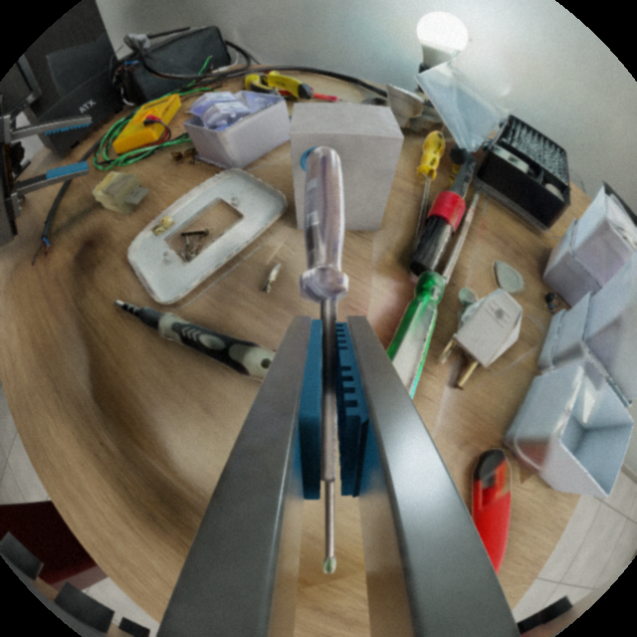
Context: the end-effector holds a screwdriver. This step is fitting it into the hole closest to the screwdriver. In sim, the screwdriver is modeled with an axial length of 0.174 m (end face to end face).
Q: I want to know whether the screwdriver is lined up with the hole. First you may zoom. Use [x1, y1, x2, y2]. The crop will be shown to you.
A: [220, 70, 430, 280]
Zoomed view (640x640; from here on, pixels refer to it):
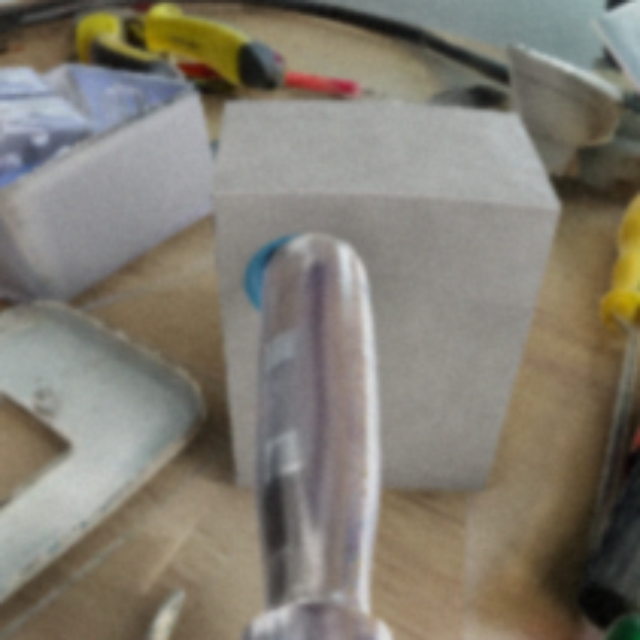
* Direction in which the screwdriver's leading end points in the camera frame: [0.00, -0.93, 0.36]
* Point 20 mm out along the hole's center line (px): (304, 347)
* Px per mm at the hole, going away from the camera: 4.1
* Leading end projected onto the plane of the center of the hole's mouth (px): (313, 228)
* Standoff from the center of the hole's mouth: 12.4 mm

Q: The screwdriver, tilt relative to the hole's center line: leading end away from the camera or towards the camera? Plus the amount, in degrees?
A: 0 deg

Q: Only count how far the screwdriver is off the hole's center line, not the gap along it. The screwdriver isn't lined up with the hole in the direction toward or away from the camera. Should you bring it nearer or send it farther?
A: Farther
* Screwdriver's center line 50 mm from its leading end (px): (317, 482)
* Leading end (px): (314, 264)
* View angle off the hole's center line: 36 deg
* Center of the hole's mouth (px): (304, 282)
